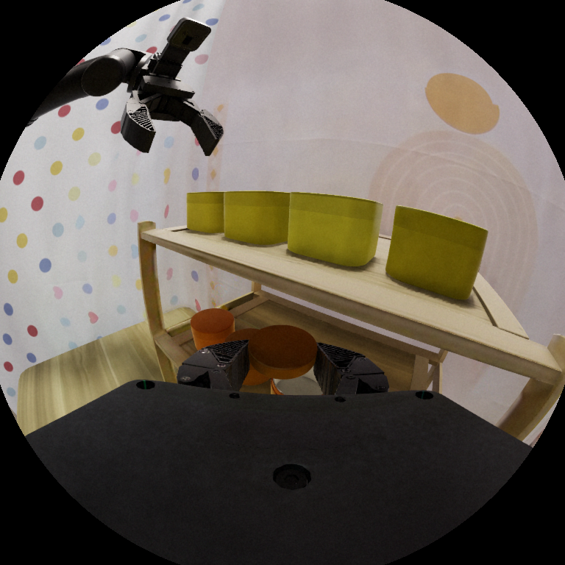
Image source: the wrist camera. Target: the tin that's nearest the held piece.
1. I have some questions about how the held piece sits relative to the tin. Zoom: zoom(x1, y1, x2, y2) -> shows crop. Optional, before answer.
zoom(190, 270, 380, 460)
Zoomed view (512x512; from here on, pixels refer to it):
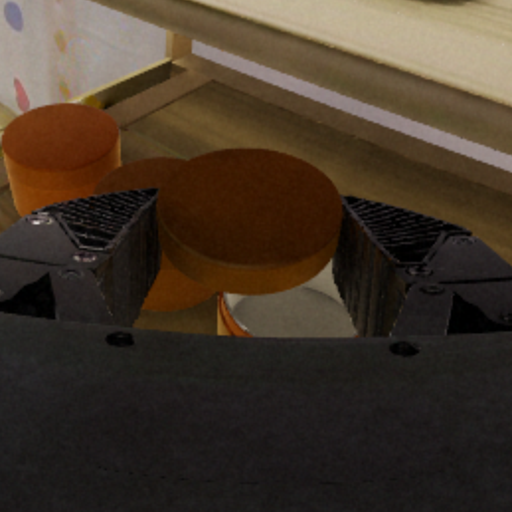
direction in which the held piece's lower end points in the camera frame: [-0.04, 0.92, 0.39]
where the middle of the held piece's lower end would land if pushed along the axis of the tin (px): [244, 285]
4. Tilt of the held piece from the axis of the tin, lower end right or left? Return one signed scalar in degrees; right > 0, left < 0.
0.9
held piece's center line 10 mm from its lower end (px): [249, 201]
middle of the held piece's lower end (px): [248, 228]
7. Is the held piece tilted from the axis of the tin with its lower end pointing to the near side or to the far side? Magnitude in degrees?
0.0°
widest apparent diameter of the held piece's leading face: 180 px
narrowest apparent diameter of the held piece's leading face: 121 px
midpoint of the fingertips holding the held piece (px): [248, 231]
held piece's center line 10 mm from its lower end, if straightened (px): [250, 201]
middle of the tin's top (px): [300, 288]
